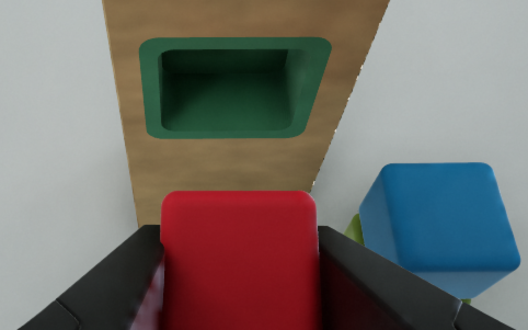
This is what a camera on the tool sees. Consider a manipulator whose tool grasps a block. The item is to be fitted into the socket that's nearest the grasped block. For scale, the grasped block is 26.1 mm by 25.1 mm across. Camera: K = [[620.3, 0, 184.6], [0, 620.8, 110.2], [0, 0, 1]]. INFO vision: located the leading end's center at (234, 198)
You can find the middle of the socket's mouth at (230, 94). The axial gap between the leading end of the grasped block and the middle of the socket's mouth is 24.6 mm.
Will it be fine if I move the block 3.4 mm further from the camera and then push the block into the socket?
No. Tilt the block's rear end 2.2° to the right and 16.7° nearer to the camera, pivoting on its leading end. Then make that move, and push it straight in.

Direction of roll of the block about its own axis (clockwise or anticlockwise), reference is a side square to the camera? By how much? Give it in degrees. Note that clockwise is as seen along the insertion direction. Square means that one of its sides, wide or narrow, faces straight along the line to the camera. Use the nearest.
clockwise, 3.0°
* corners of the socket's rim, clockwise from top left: (157, 49), (313, 48), (289, 130), (161, 131)
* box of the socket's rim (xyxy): [157, 48, 313, 131]
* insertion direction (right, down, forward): [-0.01, -0.85, 0.53]
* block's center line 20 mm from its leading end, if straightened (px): (241, 312)
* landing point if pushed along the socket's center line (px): (228, 84)
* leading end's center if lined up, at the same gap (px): (236, 206)
